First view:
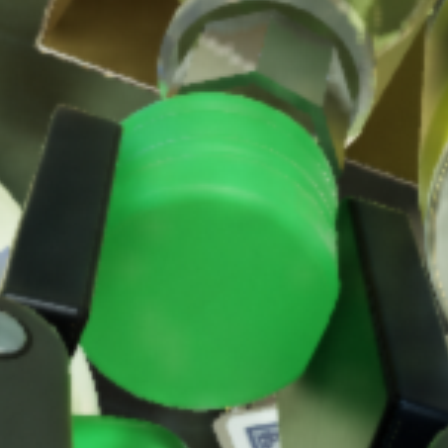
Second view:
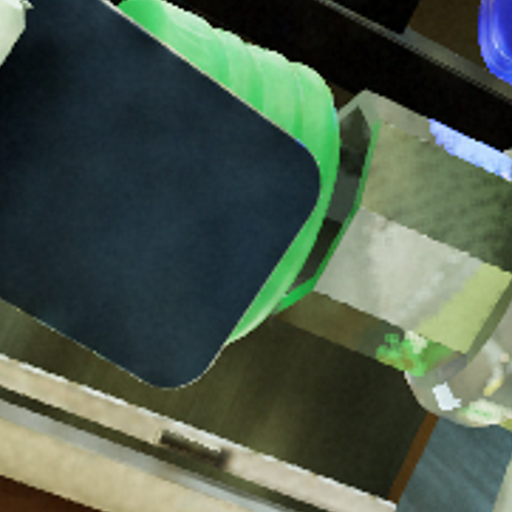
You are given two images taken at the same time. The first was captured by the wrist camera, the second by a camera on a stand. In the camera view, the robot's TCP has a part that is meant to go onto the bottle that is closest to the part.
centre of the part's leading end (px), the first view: (211, 192)
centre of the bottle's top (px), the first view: (244, 157)
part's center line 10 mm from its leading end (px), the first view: (206, 252)
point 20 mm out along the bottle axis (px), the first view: (211, 275)
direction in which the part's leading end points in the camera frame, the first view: [-0.02, -0.37, 0.93]
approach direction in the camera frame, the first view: [0.10, -0.35, 0.93]
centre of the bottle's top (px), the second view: (318, 202)
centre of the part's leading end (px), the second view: (264, 217)
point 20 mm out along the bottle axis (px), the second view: (103, 107)
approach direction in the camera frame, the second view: [0.88, 0.36, 0.30]
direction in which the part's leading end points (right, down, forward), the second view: [0.84, 0.34, 0.42]
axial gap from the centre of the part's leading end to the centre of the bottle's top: 0.32 cm
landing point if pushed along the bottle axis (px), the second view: (297, 231)
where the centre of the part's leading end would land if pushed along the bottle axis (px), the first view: (216, 175)
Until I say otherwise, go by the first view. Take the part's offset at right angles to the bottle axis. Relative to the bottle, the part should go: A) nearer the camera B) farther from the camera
A
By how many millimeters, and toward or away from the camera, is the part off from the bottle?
3.1 mm away from the camera.
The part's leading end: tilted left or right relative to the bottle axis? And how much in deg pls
7 degrees left
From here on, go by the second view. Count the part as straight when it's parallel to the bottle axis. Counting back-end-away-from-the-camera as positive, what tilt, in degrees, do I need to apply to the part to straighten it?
7 degrees
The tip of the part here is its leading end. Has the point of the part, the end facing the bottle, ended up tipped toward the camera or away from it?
Away from it
